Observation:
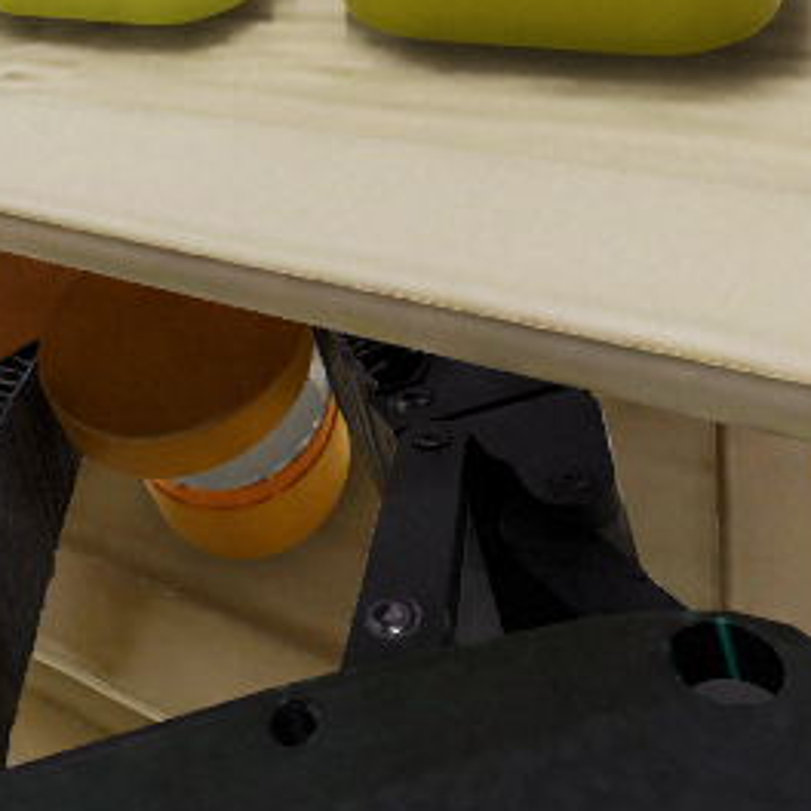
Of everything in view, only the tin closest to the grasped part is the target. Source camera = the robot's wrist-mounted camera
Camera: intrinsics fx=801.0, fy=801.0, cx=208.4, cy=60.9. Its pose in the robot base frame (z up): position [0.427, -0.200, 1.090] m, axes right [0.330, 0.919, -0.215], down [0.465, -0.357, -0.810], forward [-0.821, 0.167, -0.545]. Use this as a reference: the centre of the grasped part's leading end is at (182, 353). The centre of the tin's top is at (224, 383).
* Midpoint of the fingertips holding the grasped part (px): (187, 354)
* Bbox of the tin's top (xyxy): [121, 296, 331, 490]
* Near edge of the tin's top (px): (261, 481)
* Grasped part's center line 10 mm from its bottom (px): (169, 318)
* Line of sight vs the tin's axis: 36°
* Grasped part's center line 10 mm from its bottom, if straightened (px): (170, 321)
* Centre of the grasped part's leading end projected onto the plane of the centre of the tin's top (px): (217, 445)

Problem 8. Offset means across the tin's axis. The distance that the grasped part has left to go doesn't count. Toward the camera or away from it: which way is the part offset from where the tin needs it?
Toward

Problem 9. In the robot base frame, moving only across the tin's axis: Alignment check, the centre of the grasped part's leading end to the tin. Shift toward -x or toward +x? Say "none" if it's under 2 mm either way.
-x

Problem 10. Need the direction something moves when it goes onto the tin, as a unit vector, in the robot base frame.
[0.00, 0.00, -1.00]

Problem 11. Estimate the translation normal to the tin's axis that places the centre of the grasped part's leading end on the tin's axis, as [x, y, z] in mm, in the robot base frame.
[-13.5, 6.7, 0.0]
